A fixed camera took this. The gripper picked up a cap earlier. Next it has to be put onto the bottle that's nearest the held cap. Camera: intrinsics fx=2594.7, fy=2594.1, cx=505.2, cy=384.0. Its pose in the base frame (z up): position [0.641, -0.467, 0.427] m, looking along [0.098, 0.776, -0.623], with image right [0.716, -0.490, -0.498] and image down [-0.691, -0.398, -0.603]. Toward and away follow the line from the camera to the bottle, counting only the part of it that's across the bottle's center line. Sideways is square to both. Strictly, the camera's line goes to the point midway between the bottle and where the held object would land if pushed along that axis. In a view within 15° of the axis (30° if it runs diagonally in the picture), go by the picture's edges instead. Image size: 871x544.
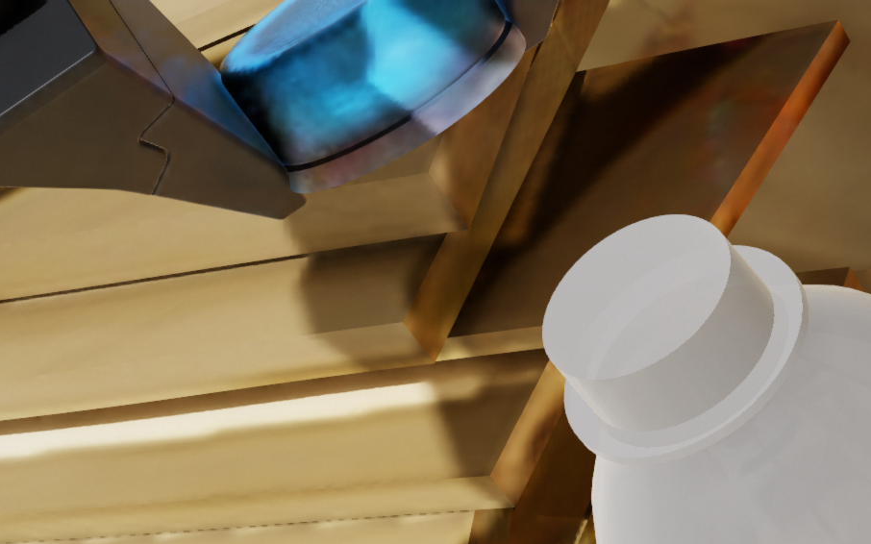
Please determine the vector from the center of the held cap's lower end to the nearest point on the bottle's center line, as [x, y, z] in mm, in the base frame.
[7.6, -5.0, 0.0]

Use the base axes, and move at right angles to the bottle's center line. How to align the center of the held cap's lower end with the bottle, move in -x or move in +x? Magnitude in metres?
+x, 0.0076 m

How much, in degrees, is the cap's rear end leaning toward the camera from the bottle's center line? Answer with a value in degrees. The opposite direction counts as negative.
-18.6

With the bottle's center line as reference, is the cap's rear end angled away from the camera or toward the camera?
Away

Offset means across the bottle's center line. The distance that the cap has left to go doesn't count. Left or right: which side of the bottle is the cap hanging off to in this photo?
left

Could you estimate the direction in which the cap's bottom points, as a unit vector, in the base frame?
[-0.14, -0.30, -0.94]

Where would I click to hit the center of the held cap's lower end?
[406, 112]

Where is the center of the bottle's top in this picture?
[634, 295]

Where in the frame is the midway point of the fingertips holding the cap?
[388, 118]

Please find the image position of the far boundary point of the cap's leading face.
[385, 88]

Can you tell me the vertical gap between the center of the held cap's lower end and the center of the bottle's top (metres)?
0.0389 m

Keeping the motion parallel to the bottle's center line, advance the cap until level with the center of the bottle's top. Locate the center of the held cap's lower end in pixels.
[569, 322]

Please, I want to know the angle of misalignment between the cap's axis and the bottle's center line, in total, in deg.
19.2°
